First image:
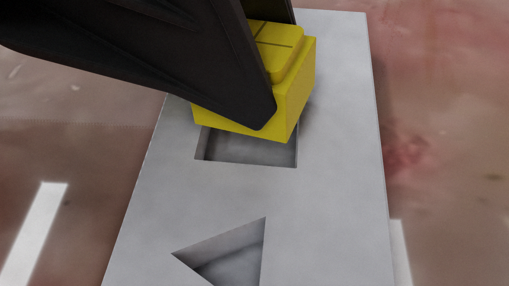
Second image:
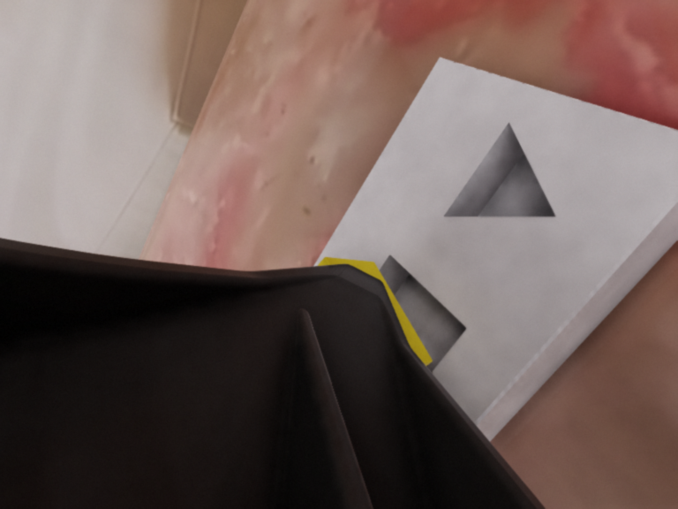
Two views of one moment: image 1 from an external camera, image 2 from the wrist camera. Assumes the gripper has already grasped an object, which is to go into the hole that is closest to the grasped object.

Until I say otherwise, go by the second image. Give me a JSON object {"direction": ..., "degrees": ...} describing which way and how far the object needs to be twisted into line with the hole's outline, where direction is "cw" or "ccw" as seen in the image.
{"direction": "ccw", "degrees": 15}
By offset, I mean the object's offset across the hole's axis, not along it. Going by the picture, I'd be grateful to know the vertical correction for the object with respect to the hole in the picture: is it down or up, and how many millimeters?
Up, 3 mm
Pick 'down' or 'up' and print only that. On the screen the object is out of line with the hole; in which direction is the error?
down
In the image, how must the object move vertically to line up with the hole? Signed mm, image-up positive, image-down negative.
+3 mm
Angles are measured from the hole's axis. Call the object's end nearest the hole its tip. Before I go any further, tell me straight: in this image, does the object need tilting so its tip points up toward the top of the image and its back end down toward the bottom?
No
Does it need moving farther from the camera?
No.
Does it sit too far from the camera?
Yes.
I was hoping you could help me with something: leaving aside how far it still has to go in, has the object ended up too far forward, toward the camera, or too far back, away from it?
back
